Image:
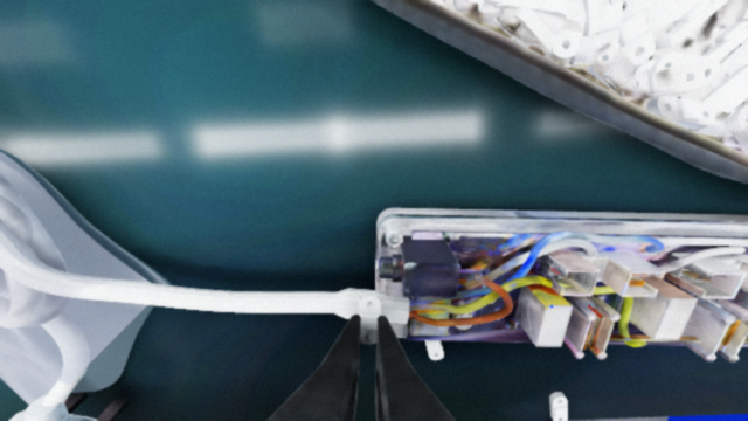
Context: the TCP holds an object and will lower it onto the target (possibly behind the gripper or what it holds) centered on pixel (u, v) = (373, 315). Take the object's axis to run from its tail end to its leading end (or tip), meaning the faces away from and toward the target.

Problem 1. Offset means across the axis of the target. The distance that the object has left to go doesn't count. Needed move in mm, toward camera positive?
-3.5 mm
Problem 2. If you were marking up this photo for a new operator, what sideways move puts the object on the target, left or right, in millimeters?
Right, 1.7 mm
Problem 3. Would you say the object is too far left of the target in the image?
Yes
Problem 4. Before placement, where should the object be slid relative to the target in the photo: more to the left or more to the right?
It should be slid more to the right.
